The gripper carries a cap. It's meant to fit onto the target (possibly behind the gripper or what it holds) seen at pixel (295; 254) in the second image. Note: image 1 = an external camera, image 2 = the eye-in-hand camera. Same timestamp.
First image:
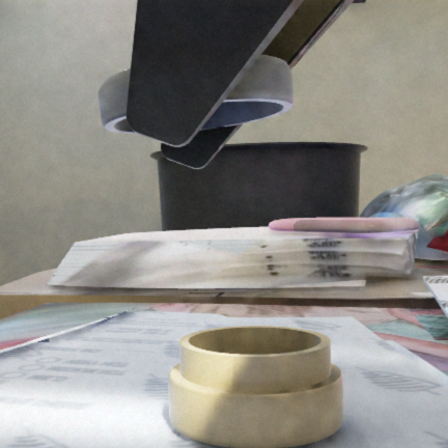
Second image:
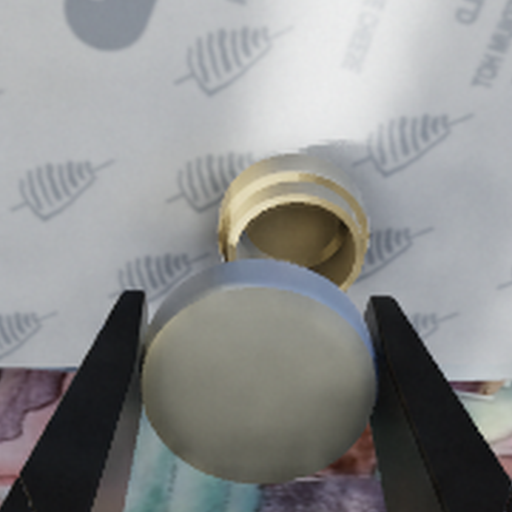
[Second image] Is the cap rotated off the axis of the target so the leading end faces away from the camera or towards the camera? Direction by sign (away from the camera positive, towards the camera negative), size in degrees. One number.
5
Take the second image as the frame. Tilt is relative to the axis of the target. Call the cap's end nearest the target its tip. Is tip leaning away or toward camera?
away
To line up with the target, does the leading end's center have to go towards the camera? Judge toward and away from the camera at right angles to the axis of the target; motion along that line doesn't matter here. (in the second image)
no
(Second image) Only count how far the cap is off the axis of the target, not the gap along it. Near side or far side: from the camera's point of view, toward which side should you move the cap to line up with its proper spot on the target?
Far side
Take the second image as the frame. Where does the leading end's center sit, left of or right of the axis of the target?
left
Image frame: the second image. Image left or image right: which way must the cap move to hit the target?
Image right
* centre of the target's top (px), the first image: [254, 339]
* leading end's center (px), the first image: [198, 118]
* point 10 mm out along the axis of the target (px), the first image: [253, 295]
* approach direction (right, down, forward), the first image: [0.02, 1.00, 0.07]
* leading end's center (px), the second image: [257, 358]
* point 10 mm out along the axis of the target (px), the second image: [298, 279]
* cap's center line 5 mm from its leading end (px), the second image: [257, 377]
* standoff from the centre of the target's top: 48.0 mm
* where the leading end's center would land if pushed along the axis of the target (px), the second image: [255, 215]
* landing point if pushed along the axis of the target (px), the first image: [203, 349]
